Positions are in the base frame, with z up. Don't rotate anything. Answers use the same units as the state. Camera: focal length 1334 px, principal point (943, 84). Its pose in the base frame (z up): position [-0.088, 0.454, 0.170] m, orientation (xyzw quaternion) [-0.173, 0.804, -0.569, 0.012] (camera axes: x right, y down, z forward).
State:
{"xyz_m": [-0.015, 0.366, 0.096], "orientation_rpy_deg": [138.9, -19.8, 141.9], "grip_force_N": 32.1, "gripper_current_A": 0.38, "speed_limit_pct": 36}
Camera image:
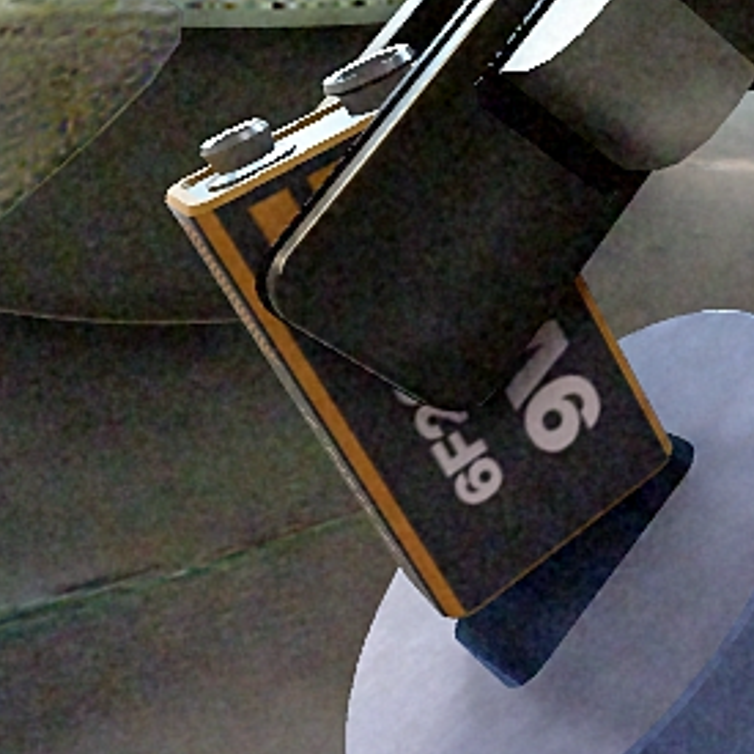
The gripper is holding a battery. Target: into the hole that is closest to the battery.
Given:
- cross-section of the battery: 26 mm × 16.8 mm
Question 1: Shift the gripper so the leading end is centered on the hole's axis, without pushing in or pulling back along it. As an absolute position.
[-0.015, 0.366, 0.096]
